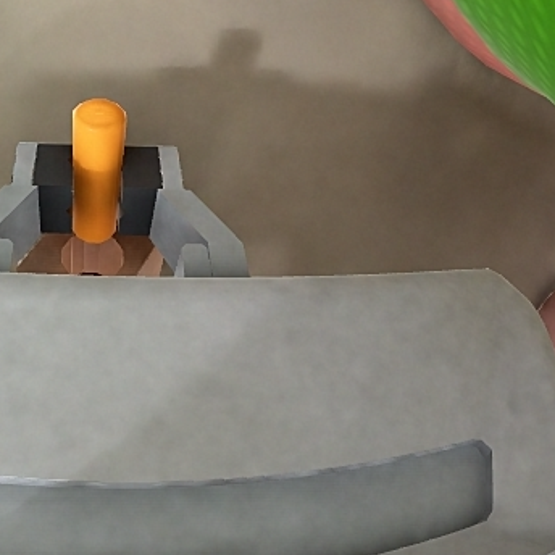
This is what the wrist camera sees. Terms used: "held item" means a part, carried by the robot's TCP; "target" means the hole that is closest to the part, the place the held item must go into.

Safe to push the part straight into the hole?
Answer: Not yet. Shift the part 9 mm nearer to the camera. Then guide it straight in.
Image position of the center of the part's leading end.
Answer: (93, 228)
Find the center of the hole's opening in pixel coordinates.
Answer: (92, 256)
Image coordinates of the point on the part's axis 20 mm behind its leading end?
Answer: (96, 180)
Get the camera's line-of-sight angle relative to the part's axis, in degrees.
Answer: 39
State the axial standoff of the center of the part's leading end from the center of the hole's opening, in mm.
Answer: 2
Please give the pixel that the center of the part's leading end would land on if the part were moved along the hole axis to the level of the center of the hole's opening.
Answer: (93, 232)
